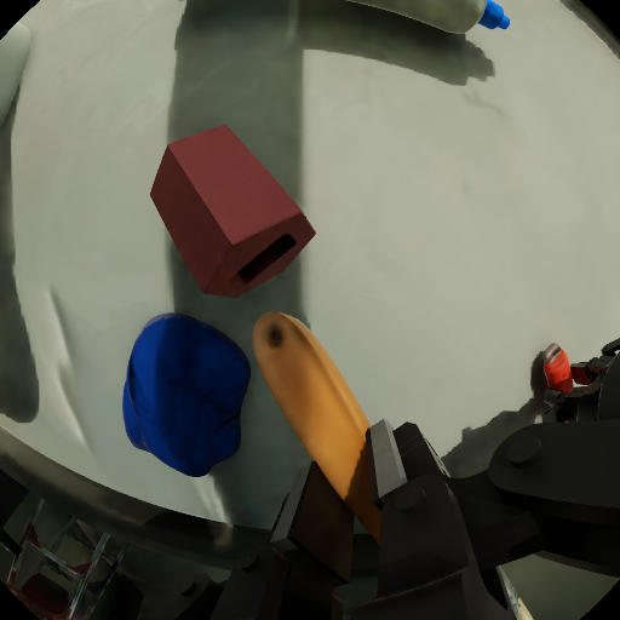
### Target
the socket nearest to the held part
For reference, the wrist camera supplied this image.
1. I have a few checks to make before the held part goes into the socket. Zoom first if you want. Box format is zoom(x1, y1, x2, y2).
zoom(30, 200, 400, 570)
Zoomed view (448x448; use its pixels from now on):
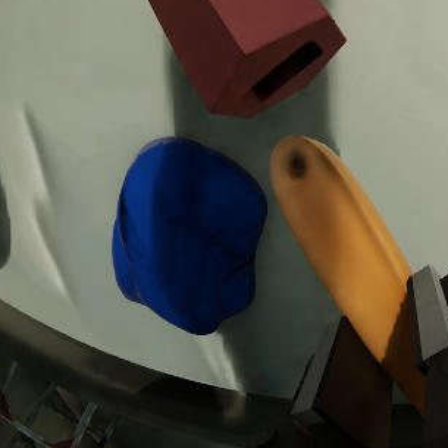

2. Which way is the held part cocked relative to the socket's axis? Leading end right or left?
Right

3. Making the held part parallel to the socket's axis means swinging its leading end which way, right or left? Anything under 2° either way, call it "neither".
Left

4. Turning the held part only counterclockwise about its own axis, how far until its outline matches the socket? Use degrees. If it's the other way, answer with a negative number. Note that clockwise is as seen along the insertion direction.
-6.2

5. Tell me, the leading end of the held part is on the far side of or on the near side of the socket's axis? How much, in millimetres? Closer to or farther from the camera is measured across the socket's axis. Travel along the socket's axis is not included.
1 mm to the far side

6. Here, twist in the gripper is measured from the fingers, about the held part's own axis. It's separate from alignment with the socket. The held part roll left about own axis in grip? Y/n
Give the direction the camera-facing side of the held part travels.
Yes

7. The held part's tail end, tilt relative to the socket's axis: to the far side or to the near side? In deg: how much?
17.5° to the near side

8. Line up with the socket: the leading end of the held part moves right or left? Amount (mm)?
11 mm right

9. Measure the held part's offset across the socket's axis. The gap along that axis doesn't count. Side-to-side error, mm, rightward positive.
-11 mm

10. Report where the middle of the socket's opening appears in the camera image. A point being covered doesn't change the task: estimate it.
(283, 73)

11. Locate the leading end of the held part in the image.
(286, 142)

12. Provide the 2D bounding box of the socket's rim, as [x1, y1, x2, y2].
[238, 38, 324, 104]

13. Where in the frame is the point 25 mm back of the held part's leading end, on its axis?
(326, 211)

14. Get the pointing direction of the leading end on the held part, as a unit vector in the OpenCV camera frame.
[-0.50, -0.74, 0.44]

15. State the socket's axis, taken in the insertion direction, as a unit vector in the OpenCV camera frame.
[-0.58, -0.80, 0.14]

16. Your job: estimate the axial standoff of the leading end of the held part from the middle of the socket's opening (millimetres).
18

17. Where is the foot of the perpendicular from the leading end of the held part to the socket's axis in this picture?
(316, 120)

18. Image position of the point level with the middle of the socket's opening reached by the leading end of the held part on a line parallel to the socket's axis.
(254, 95)
